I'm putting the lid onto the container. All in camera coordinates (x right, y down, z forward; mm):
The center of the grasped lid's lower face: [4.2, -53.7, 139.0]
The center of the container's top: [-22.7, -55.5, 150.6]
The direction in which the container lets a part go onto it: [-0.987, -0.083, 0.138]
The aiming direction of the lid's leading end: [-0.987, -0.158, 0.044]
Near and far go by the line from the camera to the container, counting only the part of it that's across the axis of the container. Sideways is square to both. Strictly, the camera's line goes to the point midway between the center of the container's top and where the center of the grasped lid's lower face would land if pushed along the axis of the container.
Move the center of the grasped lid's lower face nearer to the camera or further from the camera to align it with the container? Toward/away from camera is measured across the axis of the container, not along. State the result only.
further

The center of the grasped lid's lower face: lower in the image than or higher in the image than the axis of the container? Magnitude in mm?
higher, 3.1 mm

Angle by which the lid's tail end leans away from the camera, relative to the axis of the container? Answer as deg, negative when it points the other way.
4

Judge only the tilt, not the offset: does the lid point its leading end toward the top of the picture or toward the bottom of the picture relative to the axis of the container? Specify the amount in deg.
up, 6°
